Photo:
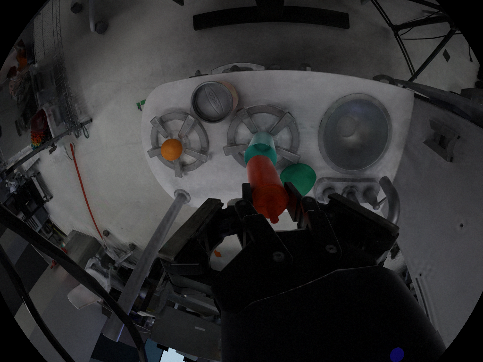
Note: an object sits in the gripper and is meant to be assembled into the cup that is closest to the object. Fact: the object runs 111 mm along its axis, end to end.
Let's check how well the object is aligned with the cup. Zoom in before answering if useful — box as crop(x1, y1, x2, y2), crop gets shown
crop(180, 110, 320, 250)
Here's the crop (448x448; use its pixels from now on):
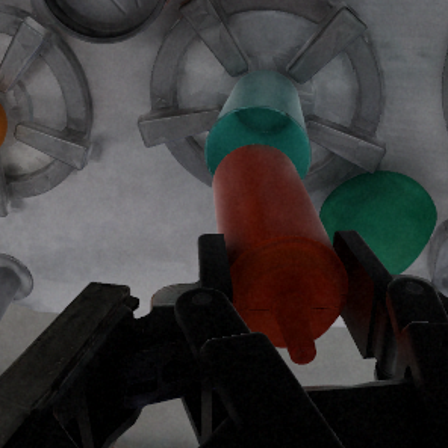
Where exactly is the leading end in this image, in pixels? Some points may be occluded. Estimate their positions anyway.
(255, 184)
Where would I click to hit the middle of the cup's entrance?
(257, 155)
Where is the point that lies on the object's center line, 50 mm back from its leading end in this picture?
(271, 238)
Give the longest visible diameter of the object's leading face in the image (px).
86 px
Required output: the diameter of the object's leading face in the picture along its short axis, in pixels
79 px
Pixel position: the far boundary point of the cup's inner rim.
(251, 198)
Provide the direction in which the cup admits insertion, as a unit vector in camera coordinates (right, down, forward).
[0.15, -0.55, 0.82]
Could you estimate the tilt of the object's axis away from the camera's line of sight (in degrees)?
21.6°
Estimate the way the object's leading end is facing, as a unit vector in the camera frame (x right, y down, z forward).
[-0.01, -0.42, 0.91]
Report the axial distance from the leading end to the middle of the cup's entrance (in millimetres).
30.9 mm
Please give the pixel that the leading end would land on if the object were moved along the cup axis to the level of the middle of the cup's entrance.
(259, 150)
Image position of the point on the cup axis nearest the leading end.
(252, 189)
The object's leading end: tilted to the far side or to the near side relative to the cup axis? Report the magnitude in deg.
far side, 9.5°
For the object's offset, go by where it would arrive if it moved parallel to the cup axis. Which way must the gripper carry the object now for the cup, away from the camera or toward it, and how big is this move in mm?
Away from the camera, 2.3 mm.
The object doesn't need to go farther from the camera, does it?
Yes, it does.
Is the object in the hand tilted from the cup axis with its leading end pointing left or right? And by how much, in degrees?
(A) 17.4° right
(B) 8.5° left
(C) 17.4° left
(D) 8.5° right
B
